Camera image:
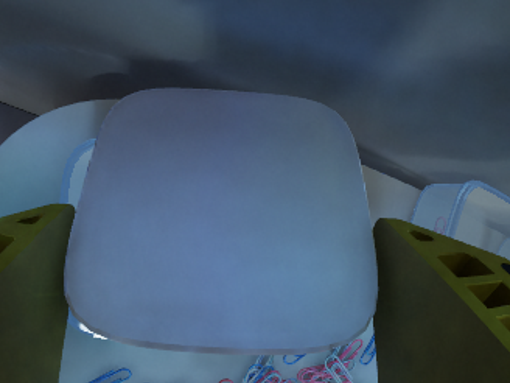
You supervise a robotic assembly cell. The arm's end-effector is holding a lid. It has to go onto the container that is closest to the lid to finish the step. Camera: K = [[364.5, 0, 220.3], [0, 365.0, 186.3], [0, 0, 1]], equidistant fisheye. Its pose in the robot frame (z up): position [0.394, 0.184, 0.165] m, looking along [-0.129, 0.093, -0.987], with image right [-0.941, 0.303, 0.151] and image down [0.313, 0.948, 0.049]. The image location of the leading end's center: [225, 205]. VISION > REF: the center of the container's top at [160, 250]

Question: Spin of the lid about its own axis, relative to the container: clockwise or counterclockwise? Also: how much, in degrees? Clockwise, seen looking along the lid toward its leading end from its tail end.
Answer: 0.4 deg clockwise
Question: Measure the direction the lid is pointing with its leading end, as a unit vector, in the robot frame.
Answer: [0.10, 0.56, -0.82]
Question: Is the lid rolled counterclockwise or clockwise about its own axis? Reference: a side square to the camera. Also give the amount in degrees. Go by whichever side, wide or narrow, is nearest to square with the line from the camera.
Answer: 3.9 deg counterclockwise
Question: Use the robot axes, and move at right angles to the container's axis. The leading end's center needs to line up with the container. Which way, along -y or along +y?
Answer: +y
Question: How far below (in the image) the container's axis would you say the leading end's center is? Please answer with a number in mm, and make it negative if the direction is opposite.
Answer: -18
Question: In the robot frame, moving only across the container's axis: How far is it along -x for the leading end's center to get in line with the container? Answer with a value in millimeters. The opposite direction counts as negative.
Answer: -23
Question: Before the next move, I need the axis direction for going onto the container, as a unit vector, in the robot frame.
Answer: [0.00, 0.00, -1.00]
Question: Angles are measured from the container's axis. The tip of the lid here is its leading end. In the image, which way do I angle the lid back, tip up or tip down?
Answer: Tip up
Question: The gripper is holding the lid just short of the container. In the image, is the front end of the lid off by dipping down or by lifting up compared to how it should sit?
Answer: down
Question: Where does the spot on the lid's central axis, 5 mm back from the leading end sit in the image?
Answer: [226, 196]
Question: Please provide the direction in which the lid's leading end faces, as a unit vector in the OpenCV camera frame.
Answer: [-0.05, 0.52, 0.85]
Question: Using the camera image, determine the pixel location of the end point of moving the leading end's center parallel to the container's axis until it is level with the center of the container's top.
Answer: [213, 197]
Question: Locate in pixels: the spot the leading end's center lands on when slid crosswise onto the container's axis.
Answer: [159, 271]
